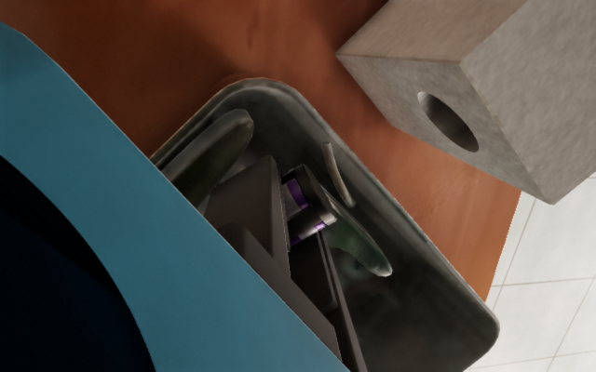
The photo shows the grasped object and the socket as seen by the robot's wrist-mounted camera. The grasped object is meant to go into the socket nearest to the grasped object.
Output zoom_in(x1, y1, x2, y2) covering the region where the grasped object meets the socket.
zoom_in(230, 0, 530, 300)
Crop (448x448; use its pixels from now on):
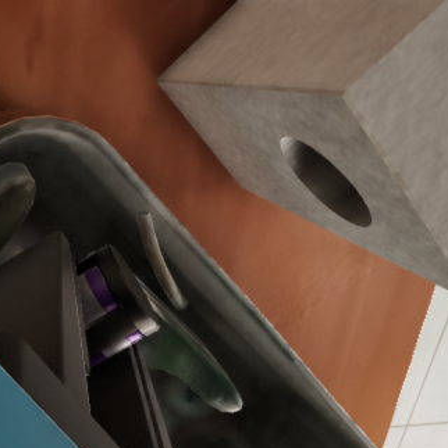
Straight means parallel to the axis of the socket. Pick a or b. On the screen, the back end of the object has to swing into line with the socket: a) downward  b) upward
a
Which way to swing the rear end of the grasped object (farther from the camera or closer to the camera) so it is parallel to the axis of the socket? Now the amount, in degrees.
0°
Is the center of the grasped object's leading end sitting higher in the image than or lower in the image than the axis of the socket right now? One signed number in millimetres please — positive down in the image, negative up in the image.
-10.3
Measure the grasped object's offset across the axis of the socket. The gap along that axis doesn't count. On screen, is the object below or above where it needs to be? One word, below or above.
above
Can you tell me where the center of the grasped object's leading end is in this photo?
[135, 285]
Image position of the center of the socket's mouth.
[323, 182]
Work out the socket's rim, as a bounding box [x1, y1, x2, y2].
[280, 136, 371, 227]
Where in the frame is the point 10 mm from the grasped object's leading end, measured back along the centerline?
[96, 308]
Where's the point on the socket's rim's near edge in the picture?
[340, 171]
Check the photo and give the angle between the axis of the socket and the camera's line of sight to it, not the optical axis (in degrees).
75°
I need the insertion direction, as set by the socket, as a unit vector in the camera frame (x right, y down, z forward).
[0.73, -0.67, -0.13]
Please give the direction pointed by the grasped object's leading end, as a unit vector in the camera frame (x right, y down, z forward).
[0.85, -0.51, -0.15]
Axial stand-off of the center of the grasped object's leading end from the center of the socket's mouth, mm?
42.4 mm
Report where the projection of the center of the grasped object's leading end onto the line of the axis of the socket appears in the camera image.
[167, 321]
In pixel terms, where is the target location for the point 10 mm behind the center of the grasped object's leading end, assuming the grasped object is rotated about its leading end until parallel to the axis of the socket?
[101, 315]
